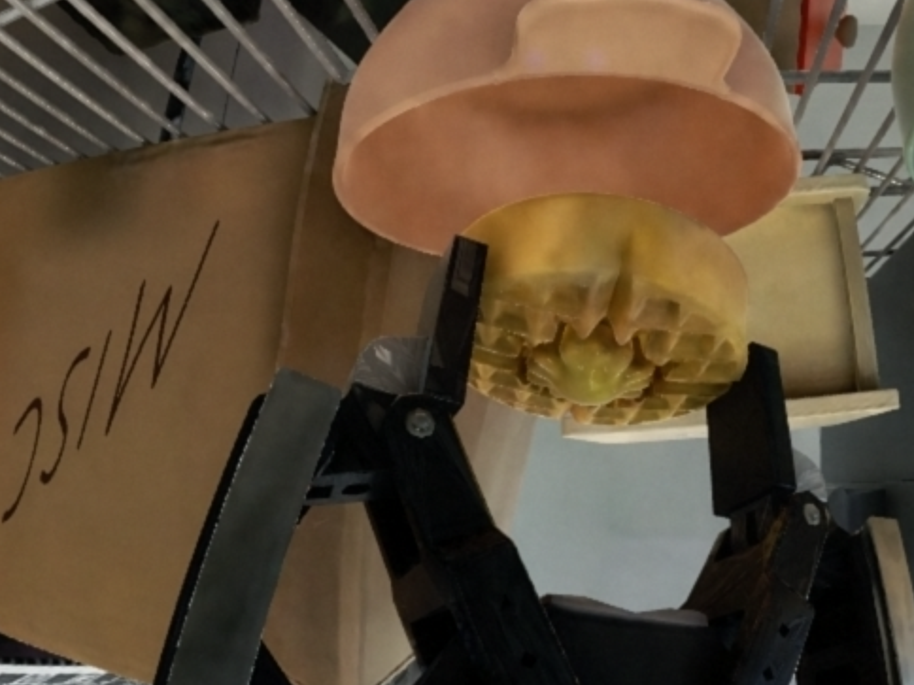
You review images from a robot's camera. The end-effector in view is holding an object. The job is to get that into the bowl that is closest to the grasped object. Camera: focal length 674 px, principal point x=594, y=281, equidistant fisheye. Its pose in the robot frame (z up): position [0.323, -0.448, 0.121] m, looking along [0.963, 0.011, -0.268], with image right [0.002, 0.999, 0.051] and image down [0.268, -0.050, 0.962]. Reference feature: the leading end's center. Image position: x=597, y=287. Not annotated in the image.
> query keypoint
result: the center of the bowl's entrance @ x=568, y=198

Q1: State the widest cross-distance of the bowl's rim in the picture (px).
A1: 449

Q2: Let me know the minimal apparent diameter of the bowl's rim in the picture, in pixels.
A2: 185

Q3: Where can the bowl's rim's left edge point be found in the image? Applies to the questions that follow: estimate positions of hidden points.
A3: x=354, y=212

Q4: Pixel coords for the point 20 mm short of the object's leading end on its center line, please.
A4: x=590, y=358

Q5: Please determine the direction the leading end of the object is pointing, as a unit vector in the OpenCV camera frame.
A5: [0.08, -0.81, 0.58]

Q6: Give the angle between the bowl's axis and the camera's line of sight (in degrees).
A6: 67

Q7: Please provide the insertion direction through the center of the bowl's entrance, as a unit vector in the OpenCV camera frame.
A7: [-0.05, -0.96, 0.27]

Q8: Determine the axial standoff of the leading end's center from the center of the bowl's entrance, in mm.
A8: 24

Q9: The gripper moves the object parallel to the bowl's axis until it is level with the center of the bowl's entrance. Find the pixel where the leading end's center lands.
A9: x=592, y=198

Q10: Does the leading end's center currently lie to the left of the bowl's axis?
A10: no

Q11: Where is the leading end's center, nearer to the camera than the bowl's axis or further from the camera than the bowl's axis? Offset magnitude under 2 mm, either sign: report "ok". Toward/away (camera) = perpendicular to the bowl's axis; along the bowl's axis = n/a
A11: ok

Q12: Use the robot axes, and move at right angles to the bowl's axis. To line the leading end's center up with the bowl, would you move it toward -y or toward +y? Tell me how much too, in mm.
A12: 6 mm -y

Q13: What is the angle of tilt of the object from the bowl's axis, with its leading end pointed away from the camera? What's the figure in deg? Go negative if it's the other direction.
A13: 20

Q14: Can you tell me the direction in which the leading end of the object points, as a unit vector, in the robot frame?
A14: [0.34, 0.13, -0.93]

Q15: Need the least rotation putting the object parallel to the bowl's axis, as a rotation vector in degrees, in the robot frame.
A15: [-7, 20, 0]

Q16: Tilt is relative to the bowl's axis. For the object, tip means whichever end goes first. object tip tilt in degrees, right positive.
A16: 7

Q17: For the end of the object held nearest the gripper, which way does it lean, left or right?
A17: left

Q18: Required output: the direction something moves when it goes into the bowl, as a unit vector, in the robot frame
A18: [0.00, 0.00, -1.00]

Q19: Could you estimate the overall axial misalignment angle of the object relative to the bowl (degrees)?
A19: 21
